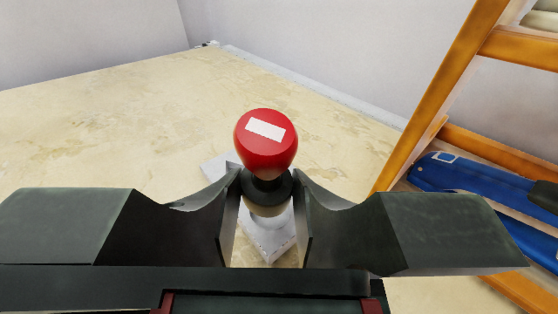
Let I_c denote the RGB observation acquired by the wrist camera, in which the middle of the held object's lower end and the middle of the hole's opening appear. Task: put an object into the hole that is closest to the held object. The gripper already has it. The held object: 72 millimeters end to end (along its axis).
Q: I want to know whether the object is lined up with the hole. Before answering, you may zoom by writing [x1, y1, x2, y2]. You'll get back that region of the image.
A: [120, 44, 390, 314]
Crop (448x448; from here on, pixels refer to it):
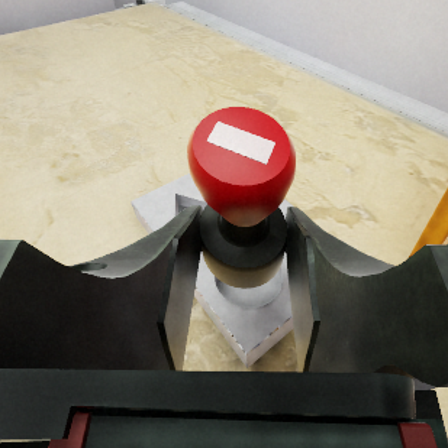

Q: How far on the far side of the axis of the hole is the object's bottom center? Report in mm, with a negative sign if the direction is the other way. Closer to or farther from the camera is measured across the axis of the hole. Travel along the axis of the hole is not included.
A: -9.9

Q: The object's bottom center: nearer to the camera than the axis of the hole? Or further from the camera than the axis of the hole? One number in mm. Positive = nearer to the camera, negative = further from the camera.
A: 9.9

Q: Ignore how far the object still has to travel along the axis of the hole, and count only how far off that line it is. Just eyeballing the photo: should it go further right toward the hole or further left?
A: It should go further right.

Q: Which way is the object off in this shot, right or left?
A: It's off to the left.

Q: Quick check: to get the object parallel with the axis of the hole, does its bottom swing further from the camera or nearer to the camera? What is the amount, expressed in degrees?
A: Nearer, 11.3°

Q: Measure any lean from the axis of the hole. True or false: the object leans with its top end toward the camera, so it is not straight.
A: True
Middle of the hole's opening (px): [248, 274]
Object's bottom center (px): [243, 248]
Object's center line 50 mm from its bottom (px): [238, 186]
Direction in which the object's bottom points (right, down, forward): [-0.02, 0.57, 0.82]
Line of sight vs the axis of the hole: 31.3°
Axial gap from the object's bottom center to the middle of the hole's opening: 39.3 mm
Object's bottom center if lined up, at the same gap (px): [246, 231]
